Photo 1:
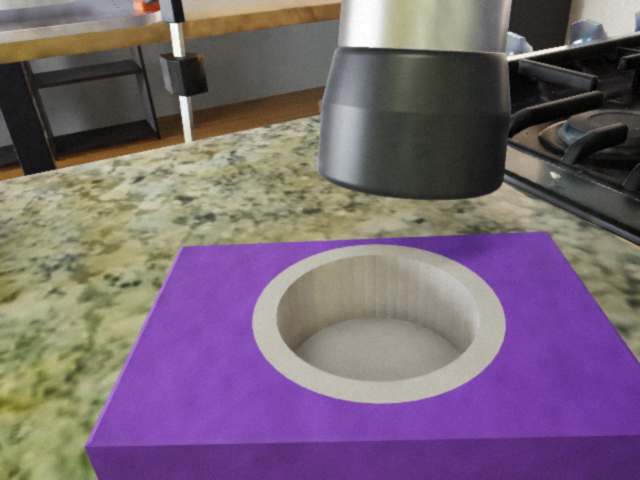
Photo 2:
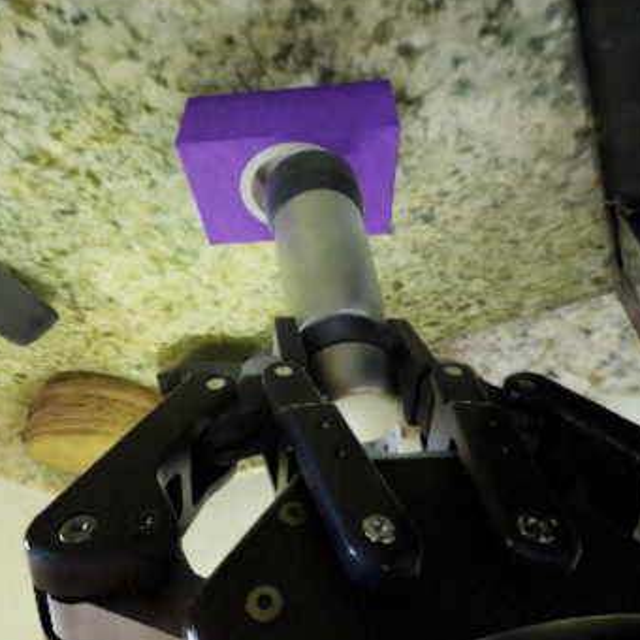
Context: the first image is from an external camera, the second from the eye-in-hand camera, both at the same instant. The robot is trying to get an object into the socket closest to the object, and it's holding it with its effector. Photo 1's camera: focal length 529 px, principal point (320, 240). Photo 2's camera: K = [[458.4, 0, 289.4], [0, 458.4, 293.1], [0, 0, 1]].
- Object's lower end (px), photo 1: (407, 177)
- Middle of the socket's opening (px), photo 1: (375, 308)
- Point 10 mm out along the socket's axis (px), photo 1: (375, 278)
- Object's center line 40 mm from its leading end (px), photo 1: (421, 26)
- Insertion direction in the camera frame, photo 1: [0.06, 0.86, 0.50]
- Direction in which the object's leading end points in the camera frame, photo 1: [-0.04, 0.94, 0.34]
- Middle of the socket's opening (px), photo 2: (295, 190)
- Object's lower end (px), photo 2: (311, 193)
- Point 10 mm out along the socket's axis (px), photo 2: (295, 201)
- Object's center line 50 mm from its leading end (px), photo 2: (322, 248)
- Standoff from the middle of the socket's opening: 29.5 mm
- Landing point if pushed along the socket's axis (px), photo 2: (310, 160)
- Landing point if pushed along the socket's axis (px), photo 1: (405, 264)

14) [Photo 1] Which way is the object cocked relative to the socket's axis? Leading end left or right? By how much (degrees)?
Left, 4 deg

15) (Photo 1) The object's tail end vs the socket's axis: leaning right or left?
Right

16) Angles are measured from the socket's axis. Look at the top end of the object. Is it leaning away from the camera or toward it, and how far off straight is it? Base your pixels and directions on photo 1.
Away from the camera, 11 degrees

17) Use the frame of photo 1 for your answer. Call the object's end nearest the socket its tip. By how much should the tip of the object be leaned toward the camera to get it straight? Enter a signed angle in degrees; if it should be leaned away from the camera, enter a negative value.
-11°

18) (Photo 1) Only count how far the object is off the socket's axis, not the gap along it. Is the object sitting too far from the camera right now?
Yes

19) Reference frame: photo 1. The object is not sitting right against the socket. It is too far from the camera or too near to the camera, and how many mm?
Too far from the camera, by 22.6 mm.

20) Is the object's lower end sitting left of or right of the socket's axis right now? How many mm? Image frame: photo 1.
Right, 8.5 mm

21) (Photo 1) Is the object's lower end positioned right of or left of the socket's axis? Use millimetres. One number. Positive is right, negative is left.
8.5
